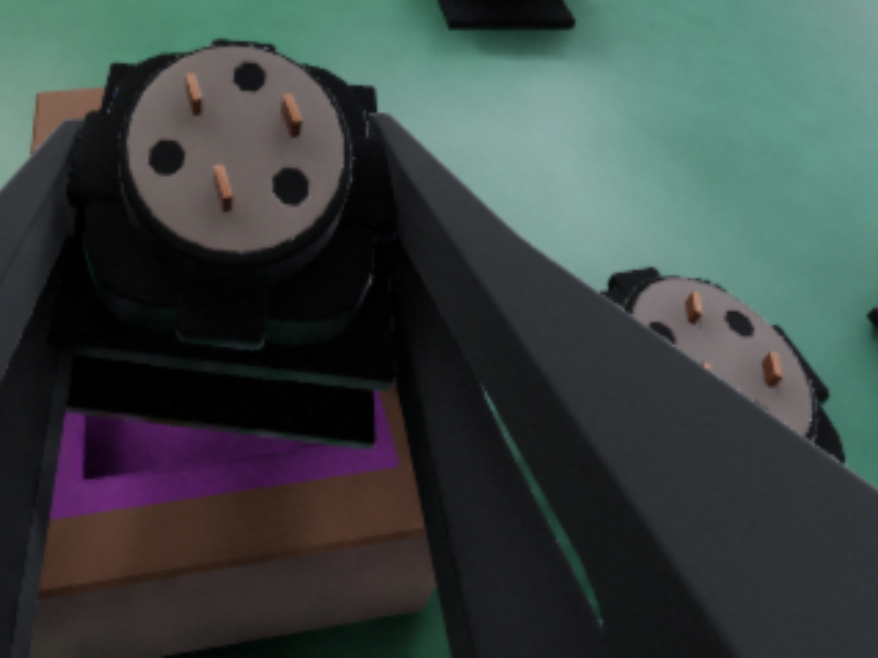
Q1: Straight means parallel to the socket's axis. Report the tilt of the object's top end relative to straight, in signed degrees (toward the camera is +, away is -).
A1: +10°
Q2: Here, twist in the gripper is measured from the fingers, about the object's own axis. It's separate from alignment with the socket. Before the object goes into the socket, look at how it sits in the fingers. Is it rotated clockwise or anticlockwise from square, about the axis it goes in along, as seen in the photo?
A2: It's rotated clockwise from square.
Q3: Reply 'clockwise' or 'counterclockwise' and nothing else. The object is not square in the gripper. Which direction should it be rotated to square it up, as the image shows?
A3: counterclockwise
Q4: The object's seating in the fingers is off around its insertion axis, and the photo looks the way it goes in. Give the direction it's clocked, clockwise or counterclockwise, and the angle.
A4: clockwise, 7°
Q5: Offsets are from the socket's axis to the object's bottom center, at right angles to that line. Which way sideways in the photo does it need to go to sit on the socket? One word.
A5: left
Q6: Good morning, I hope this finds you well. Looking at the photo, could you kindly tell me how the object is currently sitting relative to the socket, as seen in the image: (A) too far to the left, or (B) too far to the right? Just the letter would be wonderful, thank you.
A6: B
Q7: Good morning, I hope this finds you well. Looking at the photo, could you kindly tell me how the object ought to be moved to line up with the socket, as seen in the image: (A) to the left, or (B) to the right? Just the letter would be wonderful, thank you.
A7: A
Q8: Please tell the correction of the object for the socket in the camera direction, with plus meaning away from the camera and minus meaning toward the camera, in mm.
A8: +4.8 mm
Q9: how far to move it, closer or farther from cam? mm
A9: farther, 4.8 mm
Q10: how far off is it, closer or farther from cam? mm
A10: closer, 4.8 mm
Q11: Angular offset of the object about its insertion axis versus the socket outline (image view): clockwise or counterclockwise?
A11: clockwise
